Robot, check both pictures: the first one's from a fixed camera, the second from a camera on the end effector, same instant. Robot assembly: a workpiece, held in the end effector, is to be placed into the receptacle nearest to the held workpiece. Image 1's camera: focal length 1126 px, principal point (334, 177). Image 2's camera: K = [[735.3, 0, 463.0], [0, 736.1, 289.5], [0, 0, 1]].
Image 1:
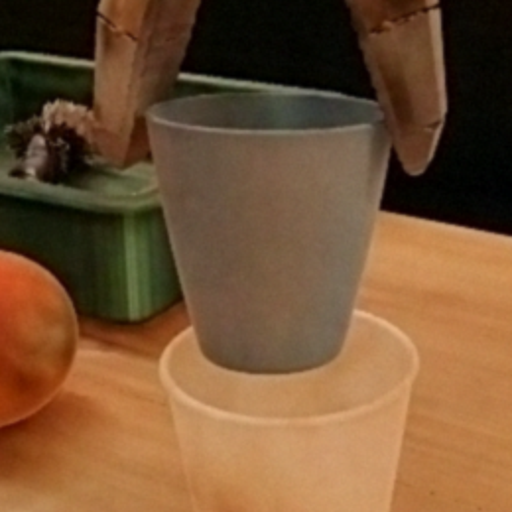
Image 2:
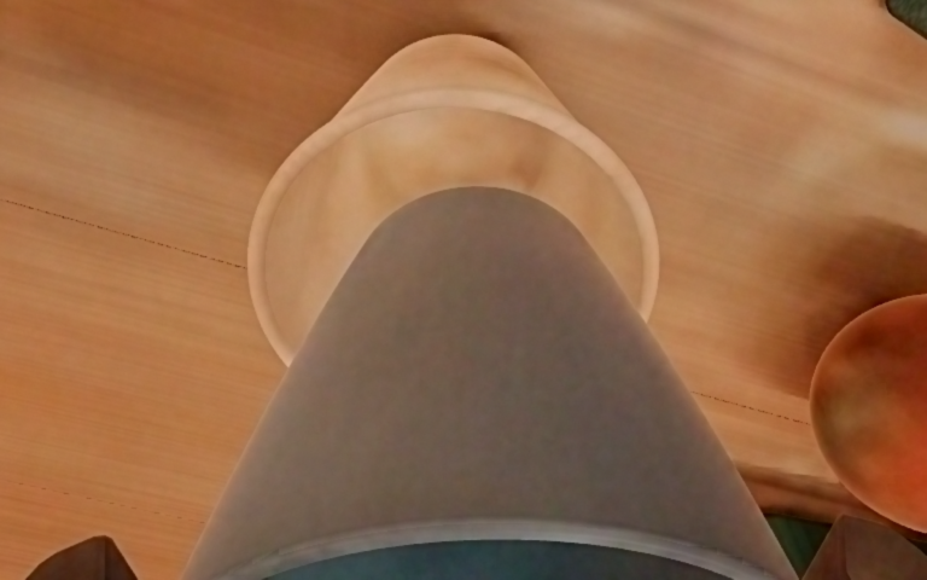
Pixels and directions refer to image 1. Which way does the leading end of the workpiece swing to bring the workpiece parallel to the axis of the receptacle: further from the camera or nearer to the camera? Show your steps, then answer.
If it were straight, the workpiece would be seen about 63° from end-on
It's seen about 69° from end-on
Its back end leans 69 - 63 = 6° further from the camera, so its leading end points nearer to the camera
=> Further

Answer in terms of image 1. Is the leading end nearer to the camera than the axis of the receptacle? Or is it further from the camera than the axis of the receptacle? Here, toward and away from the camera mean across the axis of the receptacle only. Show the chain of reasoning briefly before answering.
Image 1: leading end at (271, 350), receptacle at (289, 355)
Image 2: leading end at (475, 281), receptacle at (452, 294)
Let g be the gap along the axis, d the offset away from image 1's camera, and s the offset to the right in image 1
s ≈ -6.2 mm
In image 1 it looks 1.8 mm out along the axis: 0.89 g + 0.45 d = 1.8
In image 2 it looks -2.8 mm out along the axis: 0.57 g + 0.79 d + 0.23 s = -2.8
Solving: g = 4.6 mm, d = -5.0 mm
=> Nearer

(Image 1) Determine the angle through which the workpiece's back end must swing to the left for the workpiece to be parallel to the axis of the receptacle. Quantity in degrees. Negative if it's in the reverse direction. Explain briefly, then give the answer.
Leading end at (271, 350)
50 mm back along its center line: (271, 207)
If it were straight, that would be at (269, 211)
The difference has a component of 2.2 px to the right
At about 3.05 px/mm, that's 2.2 / 3.05 = 0.7 mm
Its back end leans asin(0.7 / 50) = 1° that way, so its leading end points to the left
=> 1
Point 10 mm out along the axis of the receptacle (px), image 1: (289, 328)
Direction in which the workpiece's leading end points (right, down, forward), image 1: [-0.01, 0.98, 0.21]
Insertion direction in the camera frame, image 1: [0.00, 0.95, 0.31]
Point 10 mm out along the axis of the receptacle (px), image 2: (452, 321)
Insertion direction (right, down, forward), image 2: [0.00, -0.57, 0.82]
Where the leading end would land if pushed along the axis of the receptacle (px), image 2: (474, 269)
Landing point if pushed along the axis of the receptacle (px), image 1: (271, 362)

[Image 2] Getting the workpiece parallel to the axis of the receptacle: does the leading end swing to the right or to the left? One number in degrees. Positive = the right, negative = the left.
1
